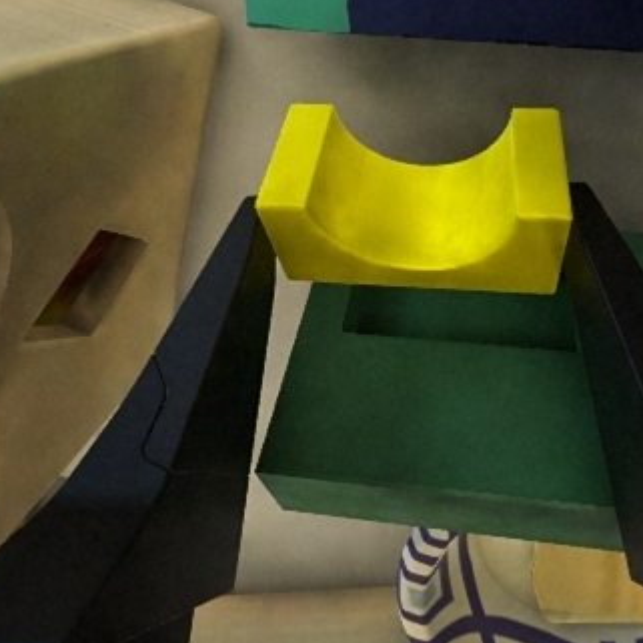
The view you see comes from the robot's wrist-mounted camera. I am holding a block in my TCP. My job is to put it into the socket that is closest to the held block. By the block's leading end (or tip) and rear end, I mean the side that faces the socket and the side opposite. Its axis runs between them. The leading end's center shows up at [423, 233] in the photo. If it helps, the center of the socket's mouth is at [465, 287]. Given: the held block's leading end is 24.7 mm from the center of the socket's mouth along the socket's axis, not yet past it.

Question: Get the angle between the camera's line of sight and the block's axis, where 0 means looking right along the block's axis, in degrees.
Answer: 35
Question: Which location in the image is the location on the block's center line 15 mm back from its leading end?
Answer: [419, 194]
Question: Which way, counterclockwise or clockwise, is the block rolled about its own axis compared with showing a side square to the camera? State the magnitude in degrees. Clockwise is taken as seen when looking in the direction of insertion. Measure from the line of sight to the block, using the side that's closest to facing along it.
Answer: 9° clockwise
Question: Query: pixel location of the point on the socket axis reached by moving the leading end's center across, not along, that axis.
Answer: [464, 229]
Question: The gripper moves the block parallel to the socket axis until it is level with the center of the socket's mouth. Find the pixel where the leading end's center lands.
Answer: [428, 291]
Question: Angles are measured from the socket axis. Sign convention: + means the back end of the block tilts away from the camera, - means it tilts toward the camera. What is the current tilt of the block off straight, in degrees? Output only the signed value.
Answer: -4
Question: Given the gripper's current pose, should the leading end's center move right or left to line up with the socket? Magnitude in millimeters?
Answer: 9.9 mm right
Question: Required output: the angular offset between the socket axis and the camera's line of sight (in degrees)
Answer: 33
